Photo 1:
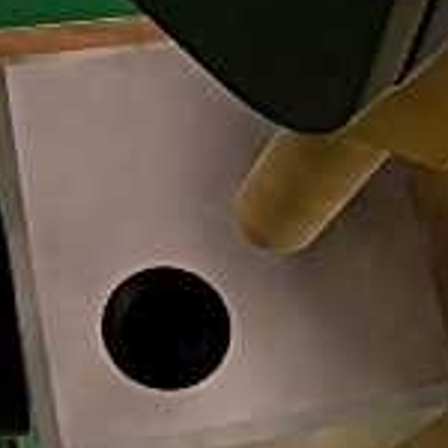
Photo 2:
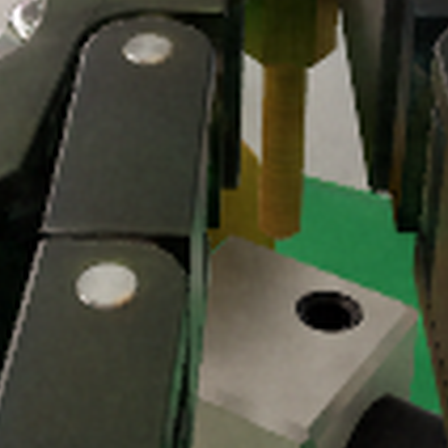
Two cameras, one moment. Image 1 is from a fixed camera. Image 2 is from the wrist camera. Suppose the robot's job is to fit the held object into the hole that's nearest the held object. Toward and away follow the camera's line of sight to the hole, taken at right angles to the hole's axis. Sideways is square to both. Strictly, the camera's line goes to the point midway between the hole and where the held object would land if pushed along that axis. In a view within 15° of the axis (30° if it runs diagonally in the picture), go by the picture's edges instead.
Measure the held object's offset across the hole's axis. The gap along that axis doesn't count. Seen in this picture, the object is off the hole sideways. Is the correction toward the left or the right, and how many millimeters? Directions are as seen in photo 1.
Toward the left, 3.0 mm
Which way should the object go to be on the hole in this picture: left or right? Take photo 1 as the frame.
left
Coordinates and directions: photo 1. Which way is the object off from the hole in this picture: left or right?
right
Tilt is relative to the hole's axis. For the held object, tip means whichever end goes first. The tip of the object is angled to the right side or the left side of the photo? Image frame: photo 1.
It is angled to the left side.
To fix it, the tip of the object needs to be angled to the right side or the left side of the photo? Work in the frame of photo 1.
It needs to be angled to the right side.
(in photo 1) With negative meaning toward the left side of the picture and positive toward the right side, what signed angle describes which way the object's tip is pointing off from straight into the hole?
-4°
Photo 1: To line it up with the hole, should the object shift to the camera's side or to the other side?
the camera's side
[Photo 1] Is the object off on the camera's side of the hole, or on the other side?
the other side
